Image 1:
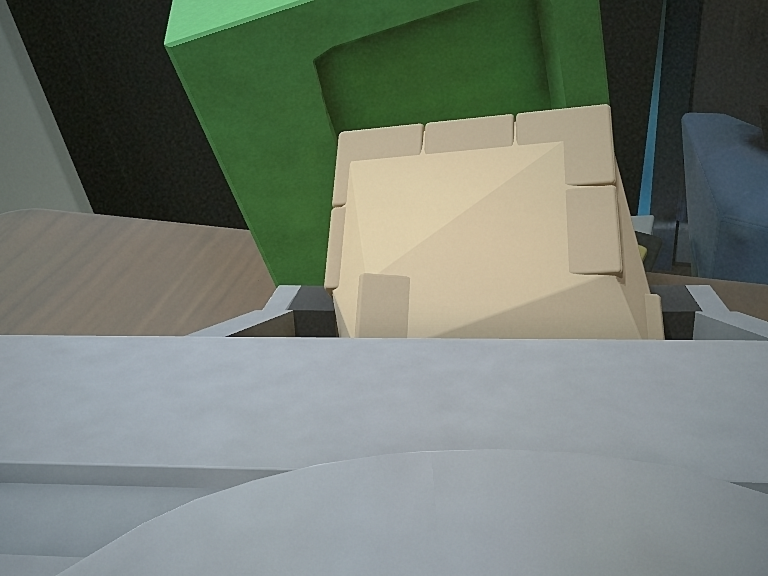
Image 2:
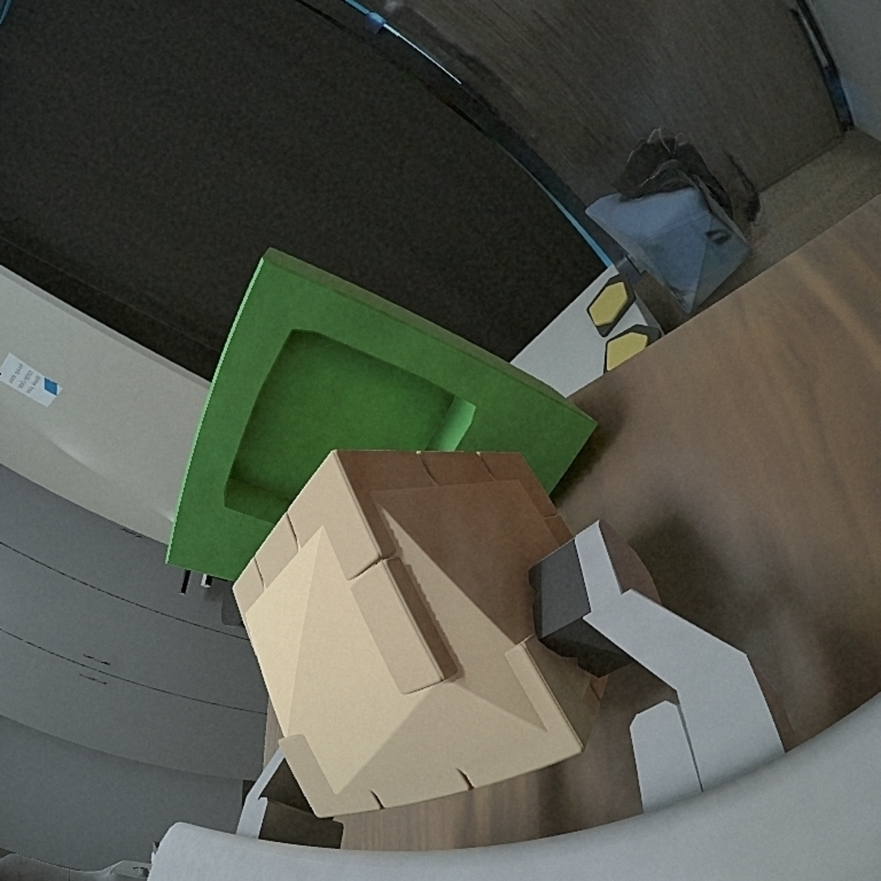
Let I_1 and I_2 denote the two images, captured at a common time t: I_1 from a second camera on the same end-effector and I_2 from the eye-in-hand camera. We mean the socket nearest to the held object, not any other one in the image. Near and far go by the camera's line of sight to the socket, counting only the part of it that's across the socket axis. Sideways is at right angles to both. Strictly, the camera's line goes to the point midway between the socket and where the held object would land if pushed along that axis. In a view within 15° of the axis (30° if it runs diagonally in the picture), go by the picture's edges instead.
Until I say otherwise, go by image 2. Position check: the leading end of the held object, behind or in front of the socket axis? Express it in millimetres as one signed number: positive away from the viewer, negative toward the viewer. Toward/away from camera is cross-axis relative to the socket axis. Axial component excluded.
0.0

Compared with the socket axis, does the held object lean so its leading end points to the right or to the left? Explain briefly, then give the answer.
Leading end at [374, 521]
50 mm back along its center line: [477, 721]
If it were straight, that would be at [445, 722]
The difference has a component of 37.4 px to the right
At about 5.55 px/mm, that's 37.4 / 5.55 = 6.7 mm
Its rear end leans asin(6.7 / 50) = 8° that way, so its leading end points to the left
So: Left

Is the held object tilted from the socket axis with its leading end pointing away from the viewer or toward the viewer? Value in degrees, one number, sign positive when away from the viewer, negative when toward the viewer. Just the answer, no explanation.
-29

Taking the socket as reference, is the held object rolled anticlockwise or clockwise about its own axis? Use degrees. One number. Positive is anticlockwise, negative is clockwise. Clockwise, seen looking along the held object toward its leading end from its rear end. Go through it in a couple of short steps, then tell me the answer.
Across its leading end, its midline runs from [267, 534] to [450, 510]
Matched to the socket, that would run from [267, 534] to [450, 510]
So it's rolled about 0°
So: 0

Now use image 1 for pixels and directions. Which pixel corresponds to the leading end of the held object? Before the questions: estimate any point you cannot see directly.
[486, 189]

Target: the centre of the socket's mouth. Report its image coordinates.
[452, 126]

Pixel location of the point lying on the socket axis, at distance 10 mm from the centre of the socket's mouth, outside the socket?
[460, 144]

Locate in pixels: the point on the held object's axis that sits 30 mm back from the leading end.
[486, 309]

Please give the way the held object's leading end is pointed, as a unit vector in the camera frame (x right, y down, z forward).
[0.06, -0.91, 0.42]

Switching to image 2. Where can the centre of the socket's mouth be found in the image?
[346, 457]

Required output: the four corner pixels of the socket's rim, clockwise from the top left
[289, 320], [482, 404], [391, 551], [218, 508]

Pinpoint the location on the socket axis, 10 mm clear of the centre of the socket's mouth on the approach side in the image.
[351, 476]

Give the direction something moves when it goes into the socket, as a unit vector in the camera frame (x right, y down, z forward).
[-0.31, -0.49, 0.81]

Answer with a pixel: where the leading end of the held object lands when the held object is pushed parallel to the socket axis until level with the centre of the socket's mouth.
[354, 454]

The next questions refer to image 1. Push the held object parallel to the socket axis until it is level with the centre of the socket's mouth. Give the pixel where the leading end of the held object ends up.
[459, 131]

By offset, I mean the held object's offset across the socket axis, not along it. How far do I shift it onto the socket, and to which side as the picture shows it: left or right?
1.1 mm to the left
